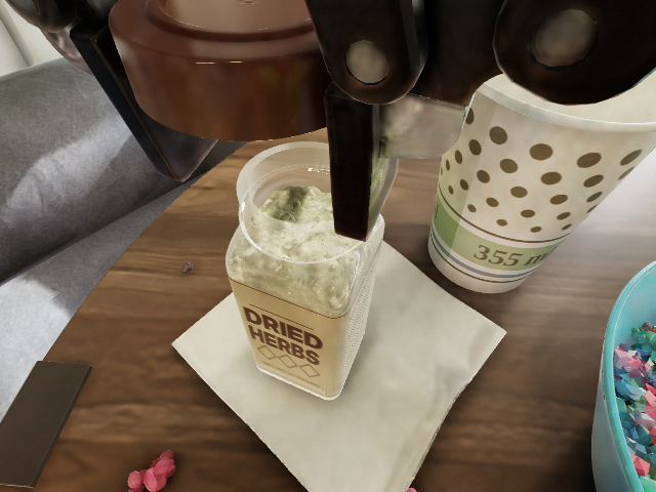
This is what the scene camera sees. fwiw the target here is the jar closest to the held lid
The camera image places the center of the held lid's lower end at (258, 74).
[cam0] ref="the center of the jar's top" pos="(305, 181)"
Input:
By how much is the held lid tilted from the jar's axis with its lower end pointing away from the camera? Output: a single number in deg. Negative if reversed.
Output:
0
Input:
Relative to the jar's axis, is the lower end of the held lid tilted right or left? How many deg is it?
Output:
0 deg
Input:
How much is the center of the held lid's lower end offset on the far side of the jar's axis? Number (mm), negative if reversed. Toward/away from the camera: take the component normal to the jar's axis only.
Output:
-7.5
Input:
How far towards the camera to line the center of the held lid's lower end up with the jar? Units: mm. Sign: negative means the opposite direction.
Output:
-7.5
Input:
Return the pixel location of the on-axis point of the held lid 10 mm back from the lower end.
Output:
(250, 17)
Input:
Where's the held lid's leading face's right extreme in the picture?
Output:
(372, 70)
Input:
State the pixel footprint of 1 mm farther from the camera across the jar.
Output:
2.4
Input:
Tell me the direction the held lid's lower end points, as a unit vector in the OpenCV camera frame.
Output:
[-0.02, 0.65, 0.76]
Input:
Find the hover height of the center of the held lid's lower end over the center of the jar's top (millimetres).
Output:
33.6 mm
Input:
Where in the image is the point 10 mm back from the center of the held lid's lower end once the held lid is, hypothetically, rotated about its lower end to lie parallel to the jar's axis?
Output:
(250, 17)
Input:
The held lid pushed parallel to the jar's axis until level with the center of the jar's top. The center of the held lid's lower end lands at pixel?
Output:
(273, 202)
